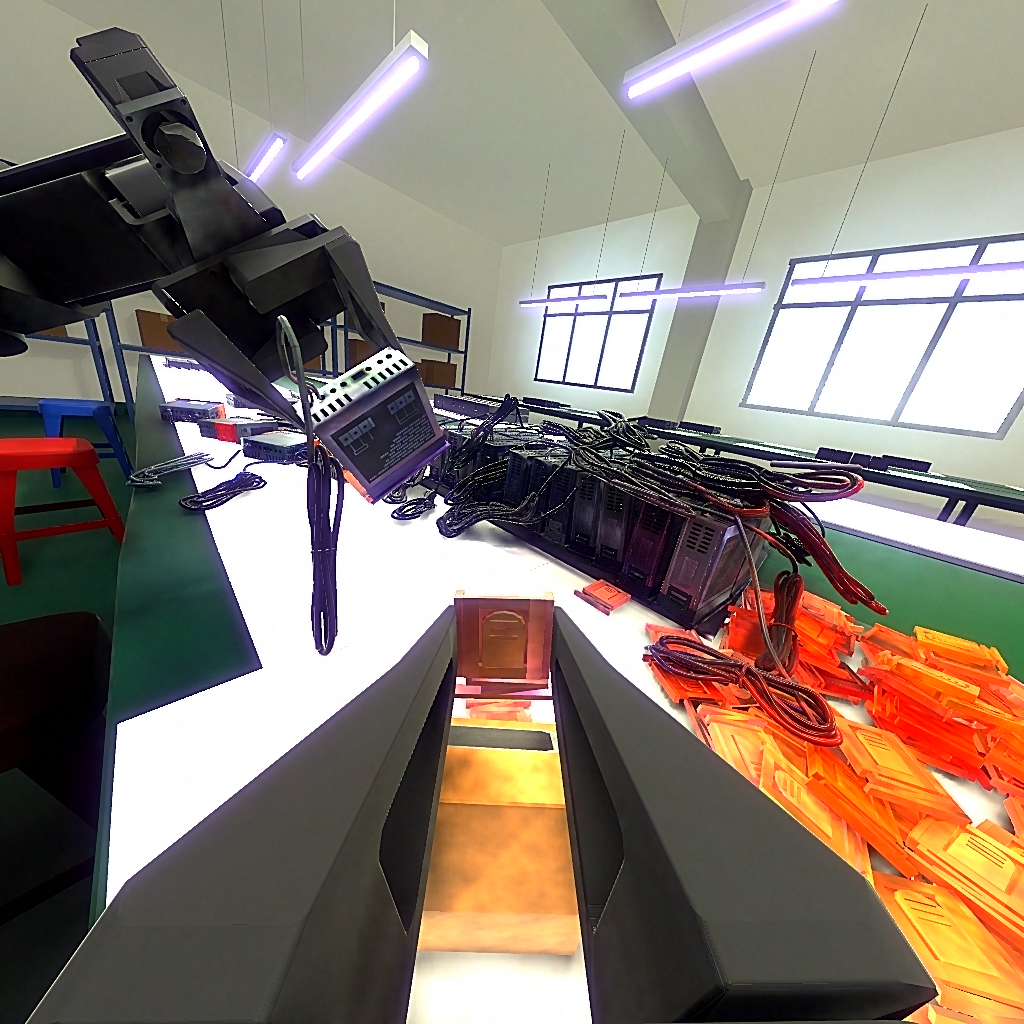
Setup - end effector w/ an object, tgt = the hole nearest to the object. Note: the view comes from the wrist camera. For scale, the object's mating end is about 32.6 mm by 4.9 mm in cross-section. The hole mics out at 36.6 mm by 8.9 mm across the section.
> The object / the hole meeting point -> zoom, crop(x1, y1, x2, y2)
crop(370, 490, 670, 790)
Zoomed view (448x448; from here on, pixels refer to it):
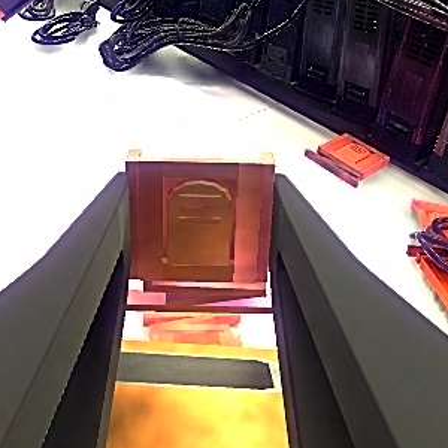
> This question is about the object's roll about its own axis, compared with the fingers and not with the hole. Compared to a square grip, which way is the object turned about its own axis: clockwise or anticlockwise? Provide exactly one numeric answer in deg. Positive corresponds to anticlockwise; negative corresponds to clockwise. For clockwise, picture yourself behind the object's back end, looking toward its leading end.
-1
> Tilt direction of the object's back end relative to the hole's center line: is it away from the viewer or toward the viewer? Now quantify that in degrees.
14° toward
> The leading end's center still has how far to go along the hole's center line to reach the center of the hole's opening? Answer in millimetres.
14.6 mm
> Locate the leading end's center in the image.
(197, 305)
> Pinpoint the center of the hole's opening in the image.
(188, 370)
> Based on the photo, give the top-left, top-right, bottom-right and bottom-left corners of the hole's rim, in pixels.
(105, 350), (267, 360), (275, 390), (99, 380)
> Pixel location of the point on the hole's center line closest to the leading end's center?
(195, 304)
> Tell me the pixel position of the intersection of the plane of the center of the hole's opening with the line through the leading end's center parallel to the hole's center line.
(190, 370)
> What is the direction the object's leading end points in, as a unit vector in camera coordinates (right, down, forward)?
[-0.03, 0.96, 0.29]
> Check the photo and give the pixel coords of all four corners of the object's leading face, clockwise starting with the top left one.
(122, 296), (272, 299), (274, 314), (119, 311)
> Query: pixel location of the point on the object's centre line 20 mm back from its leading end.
(199, 226)
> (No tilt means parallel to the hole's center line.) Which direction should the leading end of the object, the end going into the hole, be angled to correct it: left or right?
left
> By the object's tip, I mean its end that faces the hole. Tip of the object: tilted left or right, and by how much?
Right by 4°
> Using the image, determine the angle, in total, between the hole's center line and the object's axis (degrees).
14
